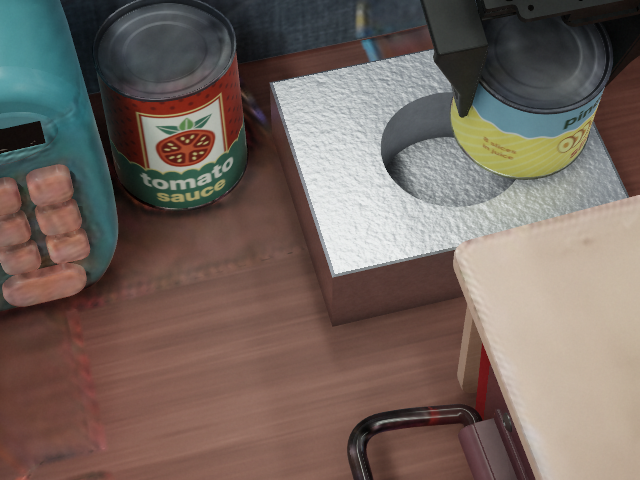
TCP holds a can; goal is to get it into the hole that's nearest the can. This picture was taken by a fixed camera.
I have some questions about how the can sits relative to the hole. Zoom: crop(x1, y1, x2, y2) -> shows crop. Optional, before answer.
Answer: crop(250, 0, 640, 390)
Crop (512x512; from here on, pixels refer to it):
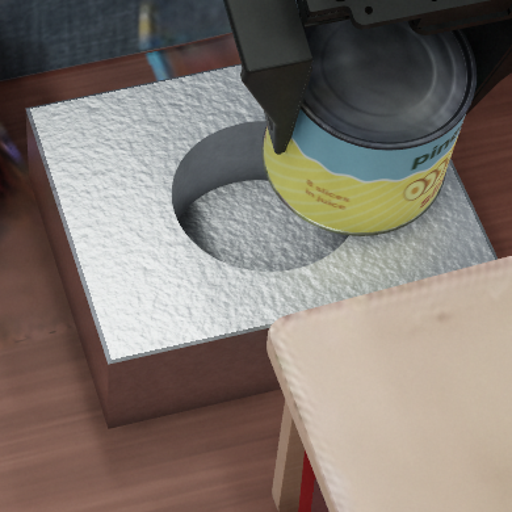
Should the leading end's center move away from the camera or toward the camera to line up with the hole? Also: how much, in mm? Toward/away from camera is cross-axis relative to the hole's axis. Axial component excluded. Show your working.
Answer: Leading end at [353, 156], hole at [265, 194]
Gap along the axis ≈ 5.1 mm
Pushed straight in, it lands at [352, 165]
Its miss has a component of 39.6 px away from the camera
Scale that way ≈ 2.25 px/mm
Offset = 39.6 / 2.25 = 17.6 mm
Final answer: toward, 17.6 mm
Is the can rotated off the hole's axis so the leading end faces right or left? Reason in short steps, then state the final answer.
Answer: Leading end at [353, 156]
50 mm back along its center line: [376, 74]
If it were straight, that would be at [369, 59]
The difference has a component of 8.5 px right
At about 3.09 px/mm, that's 8.5 / 3.09 = 2.8 mm
Its tail end leans asin(2.8 / 50) = 3° that way, so its leading end points left
Final answer: left
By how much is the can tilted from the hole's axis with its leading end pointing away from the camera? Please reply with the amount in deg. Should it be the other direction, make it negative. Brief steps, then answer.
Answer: Leading end at [353, 156]
50 mm back along its center line: [376, 74]
If it were straight, that would be at [369, 59]
The difference has a component of 12.9 px toward the camera
At about 2.3 px/mm, that's 12.9 / 2.3 = 5.6 mm
Its tail end leans asin(5.6 / 50) = 6° that way, so its leading end points away from the camera
Final answer: 6
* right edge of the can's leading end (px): [446, 170]
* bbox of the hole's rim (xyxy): [171, 121, 360, 271]
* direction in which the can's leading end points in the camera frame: [-0.03, 0.46, 0.89]
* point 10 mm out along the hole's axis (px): [267, 176]
